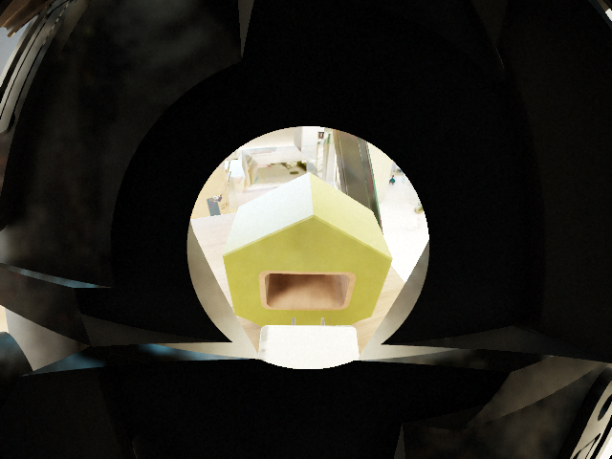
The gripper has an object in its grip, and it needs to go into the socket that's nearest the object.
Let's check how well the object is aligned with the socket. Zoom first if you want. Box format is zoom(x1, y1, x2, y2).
zoom(250, 250, 390, 390)
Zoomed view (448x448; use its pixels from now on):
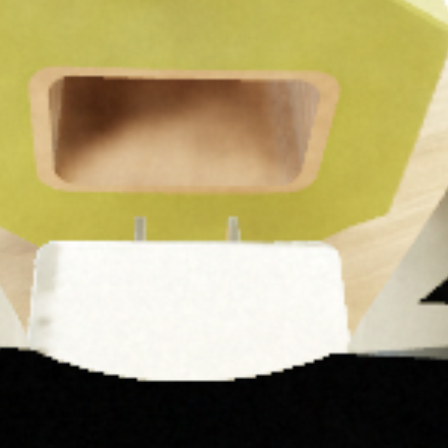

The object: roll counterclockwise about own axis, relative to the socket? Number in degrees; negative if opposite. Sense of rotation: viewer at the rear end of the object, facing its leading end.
2

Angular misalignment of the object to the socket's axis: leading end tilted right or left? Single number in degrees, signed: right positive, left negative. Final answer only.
1

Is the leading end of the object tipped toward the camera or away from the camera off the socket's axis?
toward

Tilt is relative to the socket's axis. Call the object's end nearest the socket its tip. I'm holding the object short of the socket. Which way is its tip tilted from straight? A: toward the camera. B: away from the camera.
A

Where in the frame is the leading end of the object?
(186, 227)

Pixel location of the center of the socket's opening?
(181, 136)

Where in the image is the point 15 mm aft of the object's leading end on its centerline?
(187, 324)

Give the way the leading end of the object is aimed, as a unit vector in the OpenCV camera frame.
[-0.01, -0.63, 0.78]

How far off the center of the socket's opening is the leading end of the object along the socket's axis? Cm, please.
1.65 cm

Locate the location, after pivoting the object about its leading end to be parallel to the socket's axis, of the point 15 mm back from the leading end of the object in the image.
(190, 321)

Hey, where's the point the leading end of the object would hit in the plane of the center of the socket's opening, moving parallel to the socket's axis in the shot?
(182, 138)

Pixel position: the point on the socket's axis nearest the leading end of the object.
(185, 225)

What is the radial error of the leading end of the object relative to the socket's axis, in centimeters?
0.04
